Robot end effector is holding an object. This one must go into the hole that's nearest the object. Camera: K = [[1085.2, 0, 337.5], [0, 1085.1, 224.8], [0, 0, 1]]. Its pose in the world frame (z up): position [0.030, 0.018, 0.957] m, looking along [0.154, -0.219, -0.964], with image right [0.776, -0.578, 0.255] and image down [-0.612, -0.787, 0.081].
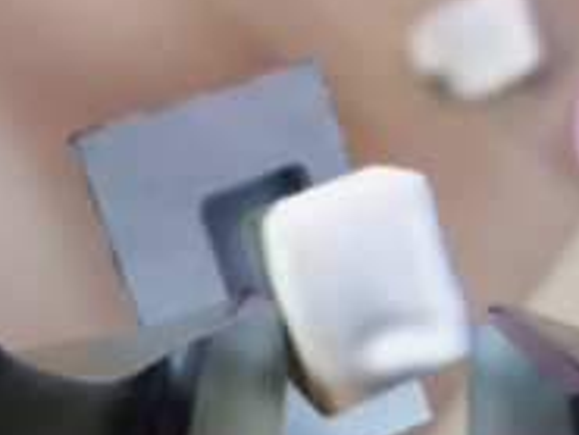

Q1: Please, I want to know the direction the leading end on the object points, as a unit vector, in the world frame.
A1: [0.01, 0.00, -1.00]
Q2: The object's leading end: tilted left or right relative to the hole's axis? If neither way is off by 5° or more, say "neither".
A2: neither
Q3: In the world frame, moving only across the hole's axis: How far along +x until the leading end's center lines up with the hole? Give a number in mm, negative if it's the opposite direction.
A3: 1.7
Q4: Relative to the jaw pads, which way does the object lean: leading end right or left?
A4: Left
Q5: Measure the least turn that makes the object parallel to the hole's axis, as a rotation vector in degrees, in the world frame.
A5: [0, 0, 0]
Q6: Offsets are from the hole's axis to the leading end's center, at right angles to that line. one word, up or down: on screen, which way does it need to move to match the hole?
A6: down
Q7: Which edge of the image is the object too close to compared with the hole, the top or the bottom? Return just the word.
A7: top
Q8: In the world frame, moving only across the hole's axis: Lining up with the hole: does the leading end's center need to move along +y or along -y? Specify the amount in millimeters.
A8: 3.4 mm -y
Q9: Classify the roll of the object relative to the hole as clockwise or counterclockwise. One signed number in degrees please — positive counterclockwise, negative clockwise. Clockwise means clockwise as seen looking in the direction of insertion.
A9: -1
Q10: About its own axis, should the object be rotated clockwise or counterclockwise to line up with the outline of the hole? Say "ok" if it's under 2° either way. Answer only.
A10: ok
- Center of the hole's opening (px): (271, 243)
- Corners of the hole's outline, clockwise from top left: (193, 199), (304, 160), (345, 284), (237, 325)
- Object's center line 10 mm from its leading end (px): (361, 288)
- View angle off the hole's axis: 13°
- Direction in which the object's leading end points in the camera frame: [-0.25, -0.08, 0.97]
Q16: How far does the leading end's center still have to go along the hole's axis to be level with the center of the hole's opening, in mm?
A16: Unclear from nearly end-on: about 52 to 72 mm. A side view would help.
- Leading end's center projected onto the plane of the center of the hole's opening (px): (252, 233)
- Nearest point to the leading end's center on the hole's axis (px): (366, 289)
